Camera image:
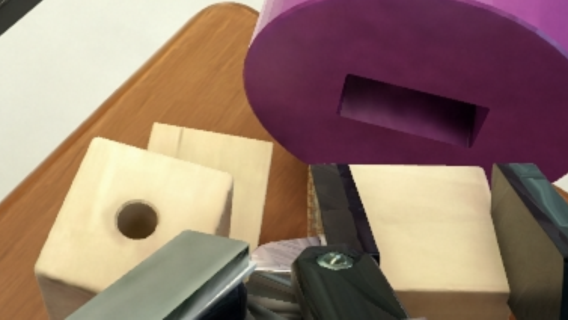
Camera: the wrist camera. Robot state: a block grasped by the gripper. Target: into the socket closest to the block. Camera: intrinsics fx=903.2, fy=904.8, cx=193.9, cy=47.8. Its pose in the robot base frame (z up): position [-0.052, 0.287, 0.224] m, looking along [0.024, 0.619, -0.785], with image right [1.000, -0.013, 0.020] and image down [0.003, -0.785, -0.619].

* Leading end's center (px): (401, 187)
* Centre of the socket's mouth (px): (410, 111)
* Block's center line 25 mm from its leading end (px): (421, 295)
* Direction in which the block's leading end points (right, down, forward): [0.03, -0.66, 0.75]
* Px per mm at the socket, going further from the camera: 2.7
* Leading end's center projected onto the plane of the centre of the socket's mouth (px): (418, 90)
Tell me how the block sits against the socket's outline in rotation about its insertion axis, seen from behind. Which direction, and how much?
Counterclockwise, 4 degrees
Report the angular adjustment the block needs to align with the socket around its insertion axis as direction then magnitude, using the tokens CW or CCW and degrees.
CW 4
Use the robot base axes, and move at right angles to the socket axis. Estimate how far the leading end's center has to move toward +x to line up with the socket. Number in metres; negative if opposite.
-0.0001
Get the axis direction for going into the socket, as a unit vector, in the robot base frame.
[0.29, 0.96, 0.00]
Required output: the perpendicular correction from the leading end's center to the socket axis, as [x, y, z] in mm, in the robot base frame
[-0.1, 0.0, -8.1]
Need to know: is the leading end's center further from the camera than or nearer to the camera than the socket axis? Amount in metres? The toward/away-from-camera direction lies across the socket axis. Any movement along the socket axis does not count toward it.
Nearer, 0.0080 m
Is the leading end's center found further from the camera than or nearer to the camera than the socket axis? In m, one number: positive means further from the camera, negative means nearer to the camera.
-0.0080
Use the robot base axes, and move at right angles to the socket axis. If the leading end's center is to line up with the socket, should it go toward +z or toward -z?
-z
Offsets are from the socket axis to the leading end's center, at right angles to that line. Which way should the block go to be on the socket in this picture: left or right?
left
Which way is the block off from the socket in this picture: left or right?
right
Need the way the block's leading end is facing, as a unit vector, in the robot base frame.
[0.05, 0.98, -0.18]
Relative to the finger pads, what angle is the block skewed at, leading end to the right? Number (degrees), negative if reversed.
0
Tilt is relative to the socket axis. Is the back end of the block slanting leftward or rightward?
It slants rightward.
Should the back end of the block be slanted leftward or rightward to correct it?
It should be slanted leftward.
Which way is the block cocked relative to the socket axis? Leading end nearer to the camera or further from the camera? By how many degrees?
Further, 9°
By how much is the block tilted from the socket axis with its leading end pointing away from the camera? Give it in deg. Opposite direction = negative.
+9
